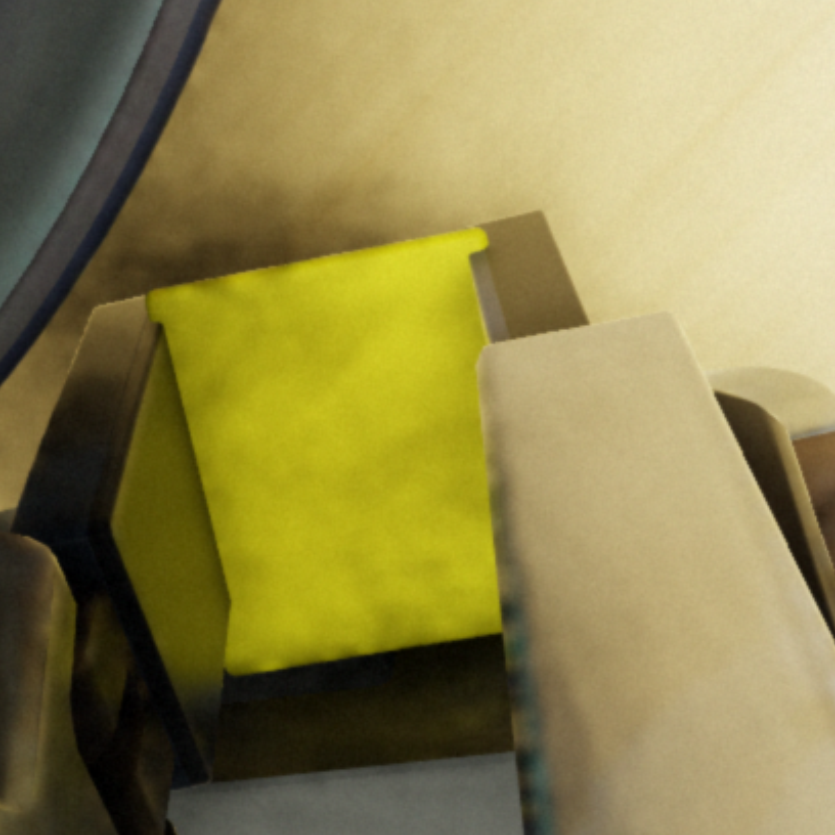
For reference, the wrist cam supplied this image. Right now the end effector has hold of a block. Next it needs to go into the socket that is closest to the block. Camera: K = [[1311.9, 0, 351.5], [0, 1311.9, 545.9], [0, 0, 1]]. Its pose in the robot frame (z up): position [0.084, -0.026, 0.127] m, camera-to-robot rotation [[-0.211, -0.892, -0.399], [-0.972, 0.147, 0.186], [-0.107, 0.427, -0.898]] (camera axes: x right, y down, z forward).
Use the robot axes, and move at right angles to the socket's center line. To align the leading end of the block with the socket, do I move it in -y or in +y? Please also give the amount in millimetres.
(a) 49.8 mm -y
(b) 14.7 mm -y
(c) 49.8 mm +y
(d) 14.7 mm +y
d
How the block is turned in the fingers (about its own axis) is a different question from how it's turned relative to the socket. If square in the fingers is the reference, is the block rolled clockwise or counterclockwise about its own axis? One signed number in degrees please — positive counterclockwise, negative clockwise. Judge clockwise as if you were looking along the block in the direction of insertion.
1
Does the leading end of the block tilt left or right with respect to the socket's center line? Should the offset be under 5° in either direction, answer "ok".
ok
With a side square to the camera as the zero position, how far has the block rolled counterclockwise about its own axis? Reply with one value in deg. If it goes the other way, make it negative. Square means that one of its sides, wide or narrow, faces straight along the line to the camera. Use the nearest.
-4
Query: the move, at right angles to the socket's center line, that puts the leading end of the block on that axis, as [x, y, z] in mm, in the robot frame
[0.0, 14.7, -2.9]
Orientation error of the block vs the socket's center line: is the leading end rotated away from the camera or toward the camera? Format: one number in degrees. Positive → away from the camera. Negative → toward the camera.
-12
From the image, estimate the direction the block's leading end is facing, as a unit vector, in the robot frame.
[-0.98, 0.00, 0.21]
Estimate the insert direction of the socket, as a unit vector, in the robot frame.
[-1.00, 0.00, 0.00]
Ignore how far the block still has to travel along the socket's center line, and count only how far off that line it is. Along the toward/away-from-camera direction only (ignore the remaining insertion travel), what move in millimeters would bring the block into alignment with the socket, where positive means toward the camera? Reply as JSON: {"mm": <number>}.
{"mm": -6.5}
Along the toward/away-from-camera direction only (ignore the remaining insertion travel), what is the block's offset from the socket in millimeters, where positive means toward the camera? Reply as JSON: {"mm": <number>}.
{"mm": 6.5}
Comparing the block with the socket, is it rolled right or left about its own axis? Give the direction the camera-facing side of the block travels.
Right
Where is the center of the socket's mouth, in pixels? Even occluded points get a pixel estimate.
[237, 658]
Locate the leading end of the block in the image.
[389, 632]
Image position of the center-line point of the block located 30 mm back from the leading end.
[323, 282]
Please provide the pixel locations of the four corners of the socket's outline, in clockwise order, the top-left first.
[109, 637], [407, 598], [390, 684], [57, 723]
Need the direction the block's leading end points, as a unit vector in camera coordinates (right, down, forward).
[0.19, 0.96, 0.20]
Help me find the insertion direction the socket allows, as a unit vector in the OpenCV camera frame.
[0.21, 0.89, 0.40]
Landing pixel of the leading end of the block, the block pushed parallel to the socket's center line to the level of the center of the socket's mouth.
[394, 653]
